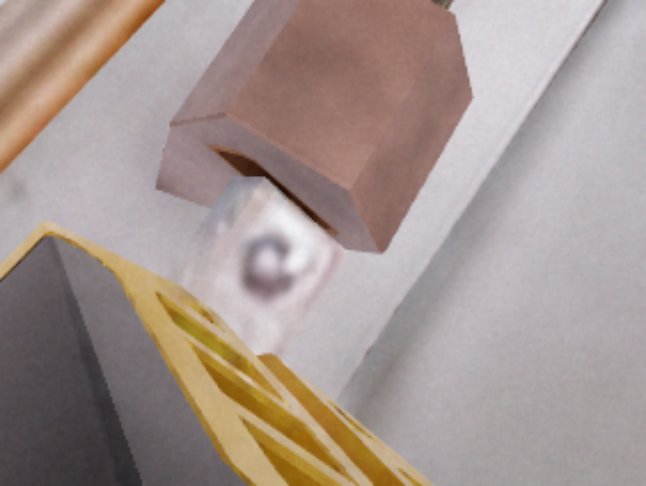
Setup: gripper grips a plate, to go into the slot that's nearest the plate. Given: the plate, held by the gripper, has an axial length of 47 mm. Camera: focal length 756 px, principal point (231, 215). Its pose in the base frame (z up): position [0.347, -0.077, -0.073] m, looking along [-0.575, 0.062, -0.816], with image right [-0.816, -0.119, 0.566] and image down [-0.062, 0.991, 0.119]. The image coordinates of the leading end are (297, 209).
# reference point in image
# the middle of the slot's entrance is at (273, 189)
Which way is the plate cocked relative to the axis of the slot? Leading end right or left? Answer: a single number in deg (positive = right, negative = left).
1
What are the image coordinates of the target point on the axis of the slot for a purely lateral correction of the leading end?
(258, 213)
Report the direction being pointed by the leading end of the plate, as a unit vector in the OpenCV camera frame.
[0.54, -0.82, 0.21]
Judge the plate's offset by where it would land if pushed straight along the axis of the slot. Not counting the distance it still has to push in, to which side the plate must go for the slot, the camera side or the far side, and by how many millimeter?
To the far side, 10.7 mm.
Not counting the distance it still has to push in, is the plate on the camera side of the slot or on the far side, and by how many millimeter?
On the camera side, 10.7 mm.
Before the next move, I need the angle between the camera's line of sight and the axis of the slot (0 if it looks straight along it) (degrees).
72°
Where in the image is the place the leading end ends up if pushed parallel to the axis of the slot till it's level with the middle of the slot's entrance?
(313, 183)
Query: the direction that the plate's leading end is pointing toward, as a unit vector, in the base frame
[-0.51, -0.86, 0.04]
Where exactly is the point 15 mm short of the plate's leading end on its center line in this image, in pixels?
(229, 314)
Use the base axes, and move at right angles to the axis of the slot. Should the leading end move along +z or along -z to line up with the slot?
-z
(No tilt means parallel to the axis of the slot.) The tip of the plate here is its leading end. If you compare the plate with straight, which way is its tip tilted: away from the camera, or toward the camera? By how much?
Toward the camera, 2 degrees
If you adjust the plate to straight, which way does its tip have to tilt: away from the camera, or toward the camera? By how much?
Away from the camera, 2 degrees
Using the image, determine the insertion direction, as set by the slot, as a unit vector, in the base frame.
[-0.52, -0.86, 0.00]
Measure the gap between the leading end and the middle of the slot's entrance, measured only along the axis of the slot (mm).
3.9 mm
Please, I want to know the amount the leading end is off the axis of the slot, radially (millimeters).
11.4 mm
